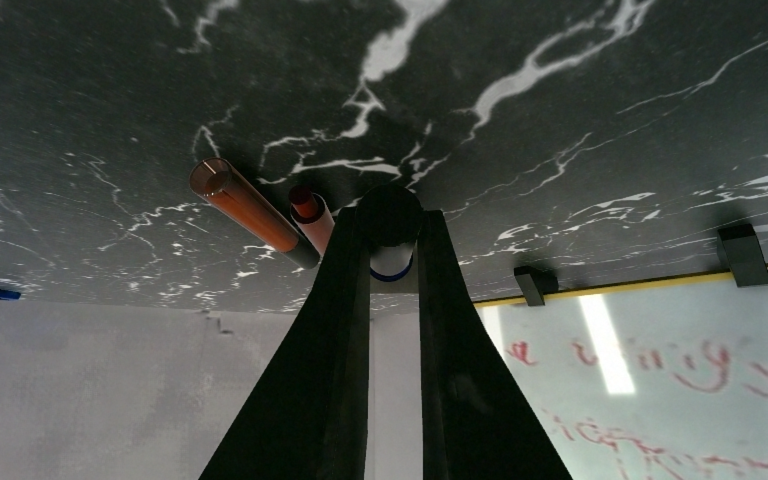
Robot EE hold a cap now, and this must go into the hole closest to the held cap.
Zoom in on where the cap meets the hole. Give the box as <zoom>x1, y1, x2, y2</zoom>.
<zoom>340, 190, 450, 300</zoom>
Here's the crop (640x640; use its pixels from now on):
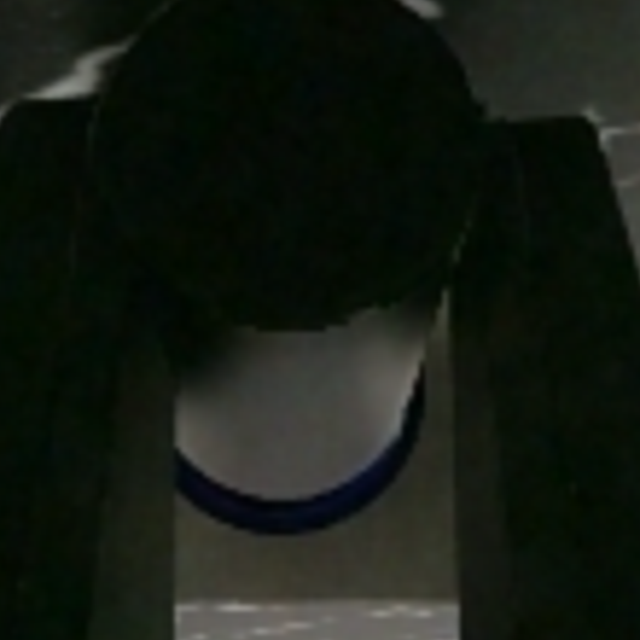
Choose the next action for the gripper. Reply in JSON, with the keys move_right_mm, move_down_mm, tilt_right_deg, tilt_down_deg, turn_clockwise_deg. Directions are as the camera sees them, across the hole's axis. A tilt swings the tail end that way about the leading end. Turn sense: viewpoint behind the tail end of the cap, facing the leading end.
{"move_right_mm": 0.1, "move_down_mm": -0.1, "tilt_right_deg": 0, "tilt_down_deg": 10, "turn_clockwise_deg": 0}
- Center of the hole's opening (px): (280, 389)
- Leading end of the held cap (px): (281, 376)
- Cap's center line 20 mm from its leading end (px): (284, 281)
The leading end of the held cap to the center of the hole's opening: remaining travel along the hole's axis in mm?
Hard to tell when looking along the axis: roughly 5 to 18 mm. A look from the side would help.
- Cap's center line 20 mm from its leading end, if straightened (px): (286, 350)
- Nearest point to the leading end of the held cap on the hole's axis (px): (283, 374)
